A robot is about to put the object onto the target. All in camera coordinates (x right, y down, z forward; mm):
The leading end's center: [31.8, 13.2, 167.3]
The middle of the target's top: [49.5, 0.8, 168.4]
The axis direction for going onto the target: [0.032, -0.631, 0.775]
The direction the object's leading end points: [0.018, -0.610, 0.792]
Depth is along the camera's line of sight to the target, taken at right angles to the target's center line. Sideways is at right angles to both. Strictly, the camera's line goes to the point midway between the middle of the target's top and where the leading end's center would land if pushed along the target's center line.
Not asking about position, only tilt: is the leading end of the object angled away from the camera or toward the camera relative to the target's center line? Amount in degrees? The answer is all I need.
away, 1°
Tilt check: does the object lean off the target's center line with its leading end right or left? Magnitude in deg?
left, 1°
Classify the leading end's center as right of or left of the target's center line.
left
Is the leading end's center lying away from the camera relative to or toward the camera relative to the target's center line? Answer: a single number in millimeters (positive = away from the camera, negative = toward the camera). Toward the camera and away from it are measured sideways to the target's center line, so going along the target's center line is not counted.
3
